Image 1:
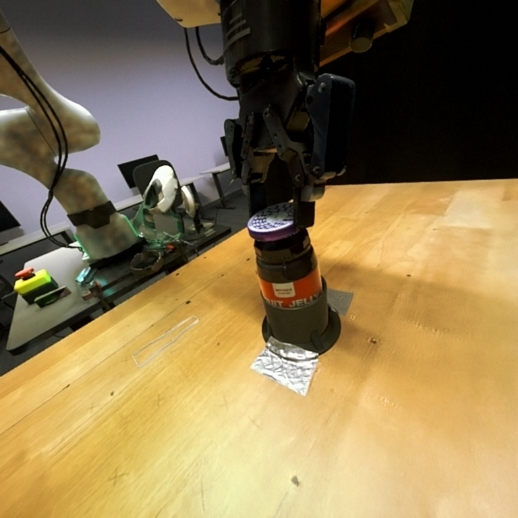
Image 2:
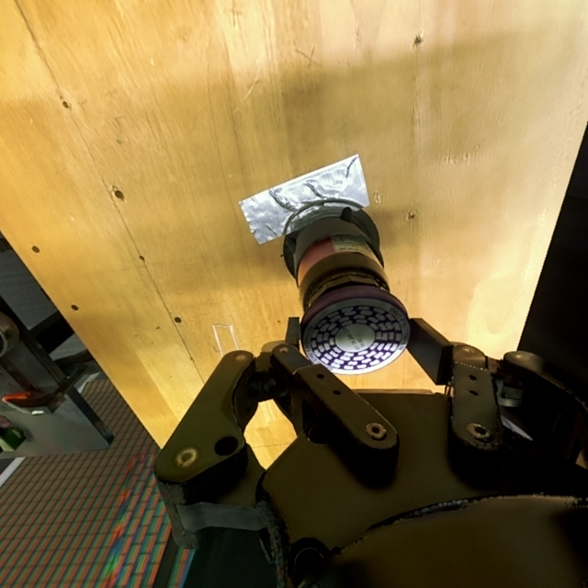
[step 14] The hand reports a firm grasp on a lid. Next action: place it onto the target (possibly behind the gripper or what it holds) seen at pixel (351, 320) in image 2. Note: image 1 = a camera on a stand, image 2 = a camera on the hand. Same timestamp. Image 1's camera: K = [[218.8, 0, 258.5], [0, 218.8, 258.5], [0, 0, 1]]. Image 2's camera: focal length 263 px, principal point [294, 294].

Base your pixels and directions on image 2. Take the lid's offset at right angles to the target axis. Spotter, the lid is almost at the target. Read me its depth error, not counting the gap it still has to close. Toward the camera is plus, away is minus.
+3 mm

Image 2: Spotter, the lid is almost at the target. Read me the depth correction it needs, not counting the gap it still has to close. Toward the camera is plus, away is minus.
-3 mm

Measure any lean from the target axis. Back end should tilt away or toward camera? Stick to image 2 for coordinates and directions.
toward
